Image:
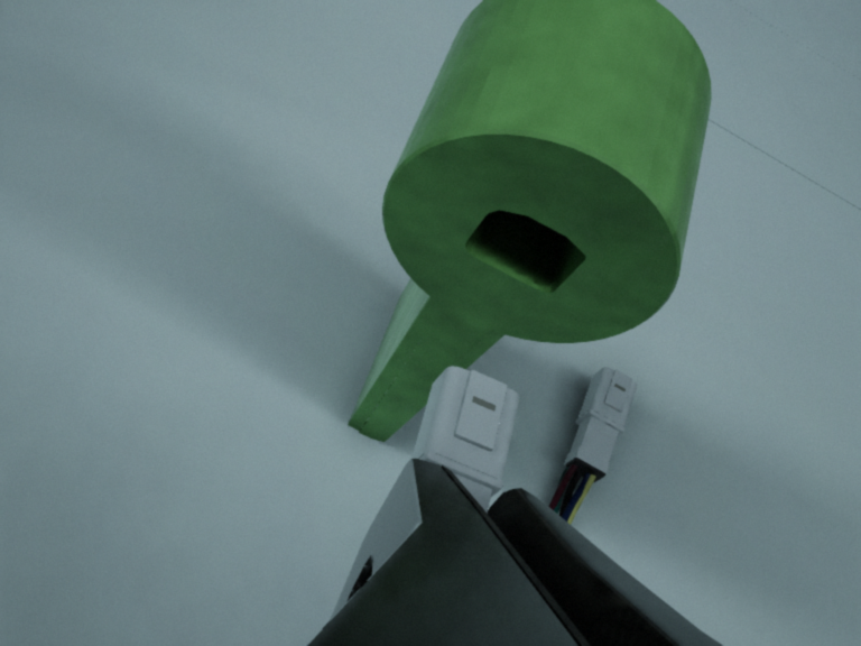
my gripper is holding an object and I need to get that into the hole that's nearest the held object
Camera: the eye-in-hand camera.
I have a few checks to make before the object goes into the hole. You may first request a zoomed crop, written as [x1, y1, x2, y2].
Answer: [270, 130, 670, 530]
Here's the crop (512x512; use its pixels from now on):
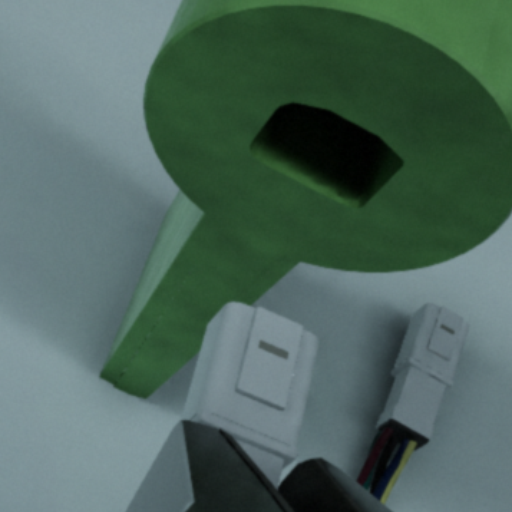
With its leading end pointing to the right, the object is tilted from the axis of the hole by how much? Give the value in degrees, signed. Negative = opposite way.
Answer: -1
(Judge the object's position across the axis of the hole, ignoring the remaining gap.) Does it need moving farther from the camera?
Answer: Yes.
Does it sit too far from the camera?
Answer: No.
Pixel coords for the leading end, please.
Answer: [265, 330]
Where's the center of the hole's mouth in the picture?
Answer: [325, 154]
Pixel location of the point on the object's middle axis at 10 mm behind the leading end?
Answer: [240, 412]
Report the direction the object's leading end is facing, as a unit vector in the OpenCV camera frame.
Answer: [0.27, -0.77, 0.57]
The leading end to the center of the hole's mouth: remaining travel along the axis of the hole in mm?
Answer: 27.4 mm
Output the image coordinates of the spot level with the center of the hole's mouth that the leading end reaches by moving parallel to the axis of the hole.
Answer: [325, 142]
